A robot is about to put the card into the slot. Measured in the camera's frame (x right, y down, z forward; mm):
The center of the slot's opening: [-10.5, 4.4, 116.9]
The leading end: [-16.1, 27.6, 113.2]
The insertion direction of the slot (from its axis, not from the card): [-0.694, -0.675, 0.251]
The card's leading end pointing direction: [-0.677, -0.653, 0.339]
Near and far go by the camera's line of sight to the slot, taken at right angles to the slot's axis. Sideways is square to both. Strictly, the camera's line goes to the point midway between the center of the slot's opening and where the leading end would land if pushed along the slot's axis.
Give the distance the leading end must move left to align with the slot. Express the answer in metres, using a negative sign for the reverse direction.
-0.0203
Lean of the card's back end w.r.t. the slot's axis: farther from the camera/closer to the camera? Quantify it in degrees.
5.2° closer
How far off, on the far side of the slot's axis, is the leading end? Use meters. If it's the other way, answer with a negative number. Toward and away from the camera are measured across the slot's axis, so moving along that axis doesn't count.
0.0032
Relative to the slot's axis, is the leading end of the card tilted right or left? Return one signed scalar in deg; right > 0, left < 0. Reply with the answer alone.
0.7
